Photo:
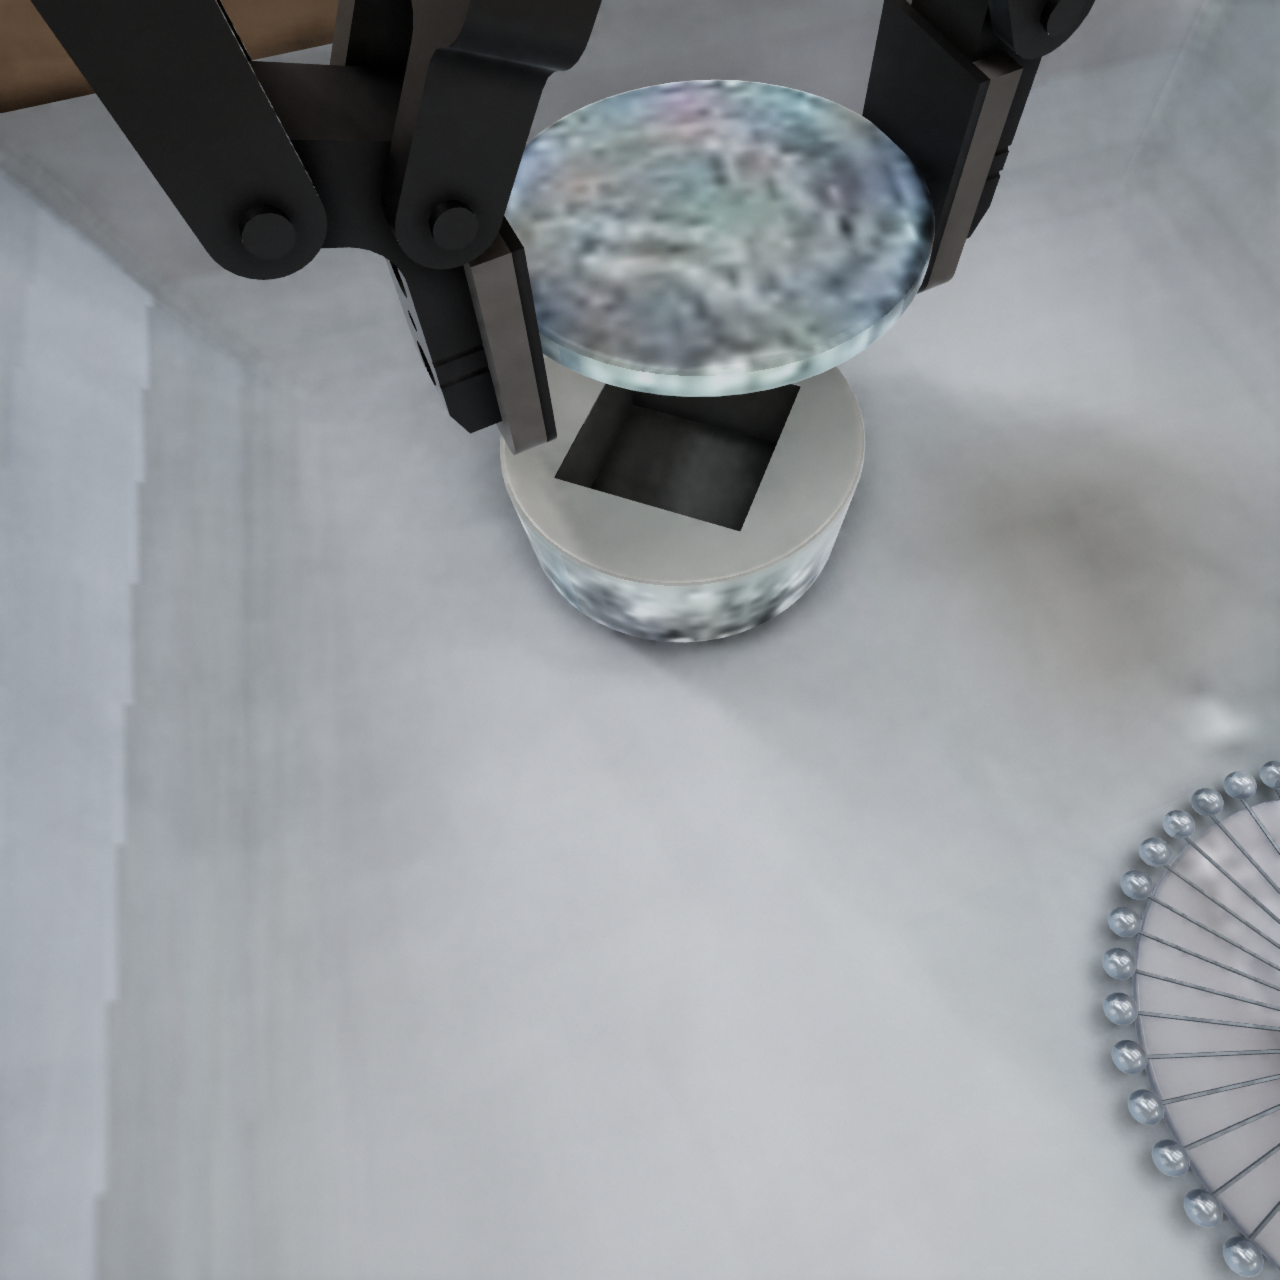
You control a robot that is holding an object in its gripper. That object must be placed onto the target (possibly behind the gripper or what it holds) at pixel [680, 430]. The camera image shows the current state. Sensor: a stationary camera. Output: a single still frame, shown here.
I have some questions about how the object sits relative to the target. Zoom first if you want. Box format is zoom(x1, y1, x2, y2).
zoom(370, 0, 1100, 730)
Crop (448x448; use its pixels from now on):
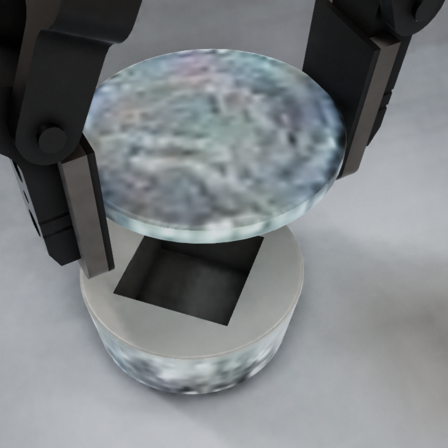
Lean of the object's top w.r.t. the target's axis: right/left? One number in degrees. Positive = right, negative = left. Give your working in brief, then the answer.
Lower end at [204, 145]
10 mm back along its center line: [204, 107]
If it were straight, that would be at [204, 107]
The difference has a component of 0.1 px right
At about 4.47 px/mm, that's 0.1 / 4.47 = 0.0 mm
Its top leans asin(0.0 / 10) = 0° that way
Final answer: 0
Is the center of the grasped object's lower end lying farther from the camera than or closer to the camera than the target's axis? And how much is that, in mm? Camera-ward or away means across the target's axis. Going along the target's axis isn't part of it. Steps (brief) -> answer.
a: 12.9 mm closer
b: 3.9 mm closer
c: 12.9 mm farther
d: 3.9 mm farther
Lower end at [204, 145], target at [190, 264]
Gap along the axis ≈ 27.2 mm
Pushed straight on, it lands at [204, 228]
Its miss has a component of 35.6 px farther from the camera
Scale that way ≈ 2.76 px/mm
Offset = 35.6 / 2.76 = 12.9 mm
Final answer: c
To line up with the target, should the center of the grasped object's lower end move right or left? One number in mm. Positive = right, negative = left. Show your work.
Lower end at [204, 145], target at [190, 264]
Gap along the axis ≈ 27.2 mm
Pushed straight on, it lands at [204, 228]
Its miss has a component of 14.5 px right
Scale that way ≈ 3.64 px/mm
Offset = 14.5 / 3.64 = 4.0 mm
Final answer: -4.0
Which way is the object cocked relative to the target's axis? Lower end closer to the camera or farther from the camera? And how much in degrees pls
closer, 1°
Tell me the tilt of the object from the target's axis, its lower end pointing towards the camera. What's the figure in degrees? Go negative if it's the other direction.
1
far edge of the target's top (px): [190, 183]
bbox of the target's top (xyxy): [78, 184, 304, 360]
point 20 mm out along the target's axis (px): [188, 208]
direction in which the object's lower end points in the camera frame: [0.06, 0.50, 0.87]
